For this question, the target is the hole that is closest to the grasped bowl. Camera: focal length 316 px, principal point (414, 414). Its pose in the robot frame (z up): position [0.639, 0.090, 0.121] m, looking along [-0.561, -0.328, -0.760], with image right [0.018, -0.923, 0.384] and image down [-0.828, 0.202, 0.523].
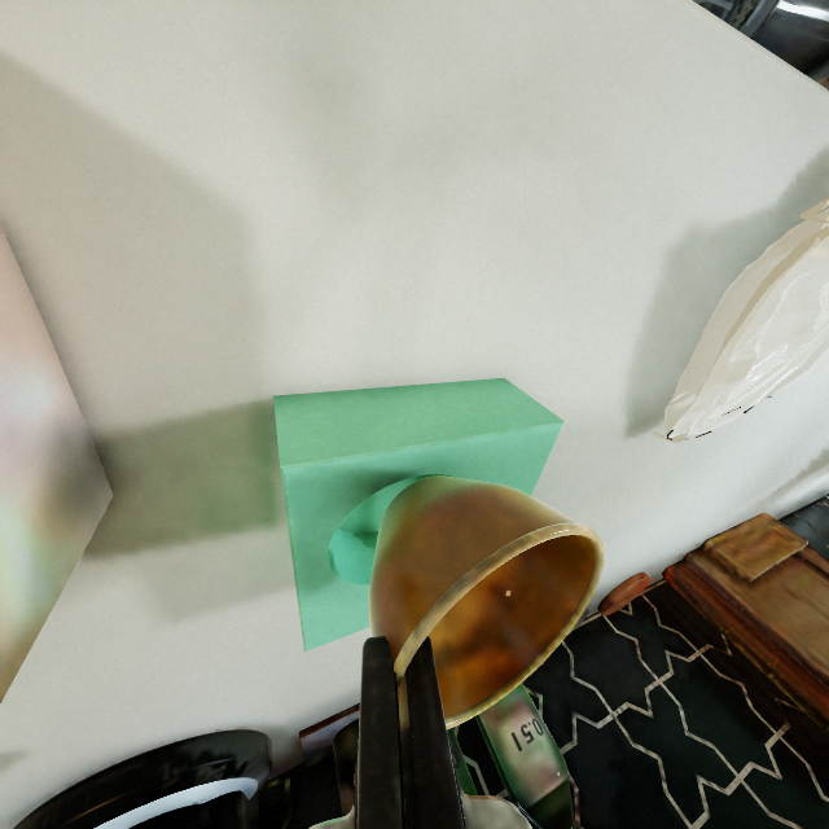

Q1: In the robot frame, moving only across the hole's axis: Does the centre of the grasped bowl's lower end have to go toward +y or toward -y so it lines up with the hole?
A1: +y
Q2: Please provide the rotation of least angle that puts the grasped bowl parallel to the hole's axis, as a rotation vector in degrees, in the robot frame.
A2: [-5, -7, 0]
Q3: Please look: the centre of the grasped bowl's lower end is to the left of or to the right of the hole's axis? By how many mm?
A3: right, 8.8 mm
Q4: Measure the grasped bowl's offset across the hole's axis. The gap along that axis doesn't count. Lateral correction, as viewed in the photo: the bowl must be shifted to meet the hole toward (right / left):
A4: Left
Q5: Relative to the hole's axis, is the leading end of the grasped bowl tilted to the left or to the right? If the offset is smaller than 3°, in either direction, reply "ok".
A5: left
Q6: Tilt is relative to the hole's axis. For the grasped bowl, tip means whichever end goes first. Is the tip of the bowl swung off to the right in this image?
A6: No.
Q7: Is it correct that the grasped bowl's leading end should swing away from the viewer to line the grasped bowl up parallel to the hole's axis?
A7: no
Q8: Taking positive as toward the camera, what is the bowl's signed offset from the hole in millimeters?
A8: +13.0 mm
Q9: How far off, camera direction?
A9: 13.0 mm too close to the camera.
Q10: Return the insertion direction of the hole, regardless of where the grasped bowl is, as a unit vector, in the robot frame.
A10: [0.00, 0.00, -1.00]
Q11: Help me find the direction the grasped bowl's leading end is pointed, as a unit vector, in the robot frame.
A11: [-0.13, 0.08, -0.99]
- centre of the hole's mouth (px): (407, 534)
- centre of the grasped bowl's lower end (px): (421, 513)
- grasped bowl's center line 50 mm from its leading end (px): (509, 632)
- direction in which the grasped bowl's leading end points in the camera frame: [-0.46, -0.40, 0.80]
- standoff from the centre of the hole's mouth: 3.2 mm
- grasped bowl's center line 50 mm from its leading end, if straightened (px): (493, 651)
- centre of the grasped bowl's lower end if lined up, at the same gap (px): (410, 540)
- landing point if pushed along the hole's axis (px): (418, 507)
